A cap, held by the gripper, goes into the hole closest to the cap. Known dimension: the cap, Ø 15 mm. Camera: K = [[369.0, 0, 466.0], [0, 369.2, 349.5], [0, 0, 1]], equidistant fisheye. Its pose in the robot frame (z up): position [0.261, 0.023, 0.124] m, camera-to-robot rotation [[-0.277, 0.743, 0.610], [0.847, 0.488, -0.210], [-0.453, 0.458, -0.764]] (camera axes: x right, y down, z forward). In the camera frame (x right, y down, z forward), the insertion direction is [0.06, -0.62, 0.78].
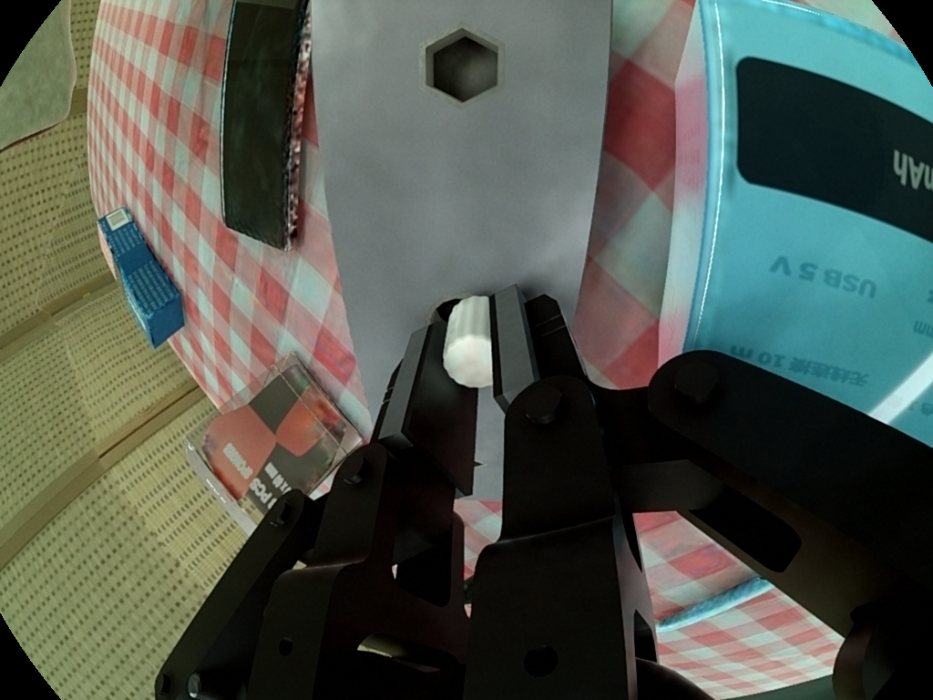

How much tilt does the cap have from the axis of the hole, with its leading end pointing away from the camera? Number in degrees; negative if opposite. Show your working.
Leading end at [479, 320]
10 mm back along its center line: [477, 342]
If it were straight, that would be at [477, 344]
The difference has a component of 2.0 px nearer to the camera
At about 3.37 px/mm, that's 2.0 / 3.37 = 0.6 mm
Its back end leans asin(0.6 / 10) = 3° that way, so its leading end points further from the camera
Answer: 3

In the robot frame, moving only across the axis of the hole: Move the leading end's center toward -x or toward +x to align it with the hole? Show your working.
Move to the right ≈ -4.4 mm, along [-0.21, 0.89, -0.41]
Move further from the camera ≈ 3.9 mm, along [0.98, 0.19, -0.09]
x: -4.4 × -0.21 + 3.9 × 0.98 = 4.7 mm
Answer: +x

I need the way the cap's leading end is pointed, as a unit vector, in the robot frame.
[0.06, -0.40, -0.92]

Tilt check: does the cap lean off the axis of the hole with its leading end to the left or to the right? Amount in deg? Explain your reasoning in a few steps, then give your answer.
Leading end at [479, 320]
10 mm back along its center line: [477, 342]
If it were straight, that would be at [477, 344]
The difference has a component of 0.4 px to the left
At about 4.24 px/mm, that's 0.4 / 4.24 = 0.1 mm
Its back end leans asin(0.1 / 10) = 1° that way, so its leading end points to the right
Answer: 1° right

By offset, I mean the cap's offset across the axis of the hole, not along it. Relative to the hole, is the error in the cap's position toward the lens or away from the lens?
Toward the lens

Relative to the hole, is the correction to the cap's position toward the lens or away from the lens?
Away from the lens

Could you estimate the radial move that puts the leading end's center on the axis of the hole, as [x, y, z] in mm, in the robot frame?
[4.8, -3.2, 1.5]
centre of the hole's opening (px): [461, 325]
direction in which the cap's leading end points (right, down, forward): [0.06, -0.57, 0.82]
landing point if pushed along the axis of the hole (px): [479, 315]
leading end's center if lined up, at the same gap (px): [461, 331]
